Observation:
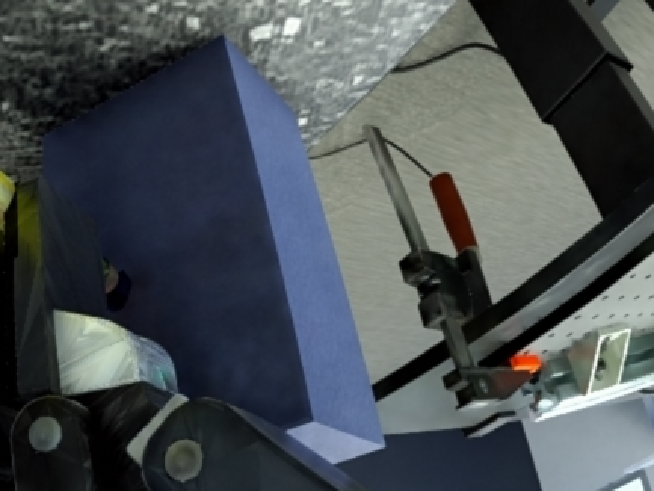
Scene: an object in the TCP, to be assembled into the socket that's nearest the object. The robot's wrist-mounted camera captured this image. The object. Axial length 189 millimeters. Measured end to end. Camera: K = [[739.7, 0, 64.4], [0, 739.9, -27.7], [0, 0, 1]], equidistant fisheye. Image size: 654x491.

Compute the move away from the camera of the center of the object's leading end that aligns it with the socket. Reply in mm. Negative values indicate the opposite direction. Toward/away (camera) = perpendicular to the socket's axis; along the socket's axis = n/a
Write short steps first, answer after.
Leading end at [106, 280], socket at [111, 291]
Gap along the axis ≈ 3.7 mm
Pushed straight in, it lands at [116, 286]
Its miss has a component of 2.2 px toward the camera
Scale that way ≈ 3.45 px/mm
Offset = 2.2 / 3.45 = 0.6 mm
Answer: 0.6
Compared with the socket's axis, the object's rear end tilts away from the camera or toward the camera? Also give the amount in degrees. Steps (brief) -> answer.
If it were straight, the object would be seen about 44° from end-on
It's seen about 35° from end-on
Its rear end leans 44 - 35 = 9° toward the camera, so its leading end points away from the camera
Answer: Toward, 9°
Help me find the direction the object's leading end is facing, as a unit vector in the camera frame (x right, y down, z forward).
[0.49, 0.64, 0.59]
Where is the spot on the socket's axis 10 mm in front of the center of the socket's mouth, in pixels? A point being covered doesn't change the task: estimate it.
[81, 275]
